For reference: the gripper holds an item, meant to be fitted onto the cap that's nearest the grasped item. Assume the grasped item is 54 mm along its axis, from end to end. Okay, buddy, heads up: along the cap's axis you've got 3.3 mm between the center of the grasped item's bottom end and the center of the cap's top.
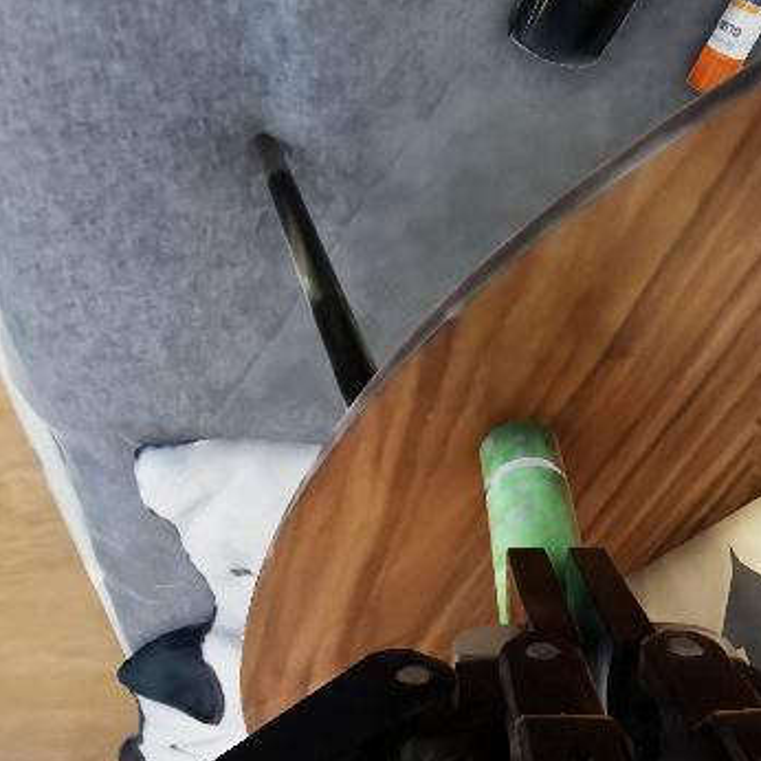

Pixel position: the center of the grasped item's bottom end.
[525, 481]

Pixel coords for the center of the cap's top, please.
[524, 474]

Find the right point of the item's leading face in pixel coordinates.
[562, 474]

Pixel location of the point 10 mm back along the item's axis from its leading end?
[531, 513]

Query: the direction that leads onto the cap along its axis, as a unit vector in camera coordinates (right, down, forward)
[-0.06, -0.72, 0.69]

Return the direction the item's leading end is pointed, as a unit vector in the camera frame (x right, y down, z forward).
[-0.04, -0.67, 0.74]

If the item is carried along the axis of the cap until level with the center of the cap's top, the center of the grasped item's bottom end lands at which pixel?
[523, 470]

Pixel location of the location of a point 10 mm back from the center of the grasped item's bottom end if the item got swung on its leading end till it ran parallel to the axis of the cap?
[532, 516]

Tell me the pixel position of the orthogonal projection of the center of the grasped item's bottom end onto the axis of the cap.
[526, 485]

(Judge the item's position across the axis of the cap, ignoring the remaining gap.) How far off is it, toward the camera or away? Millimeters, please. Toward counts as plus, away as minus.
+1.5 mm

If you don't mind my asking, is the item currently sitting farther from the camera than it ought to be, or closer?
closer

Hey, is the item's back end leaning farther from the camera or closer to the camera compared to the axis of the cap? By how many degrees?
4.0° closer

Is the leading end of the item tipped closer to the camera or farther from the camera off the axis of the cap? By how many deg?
4.0° farther
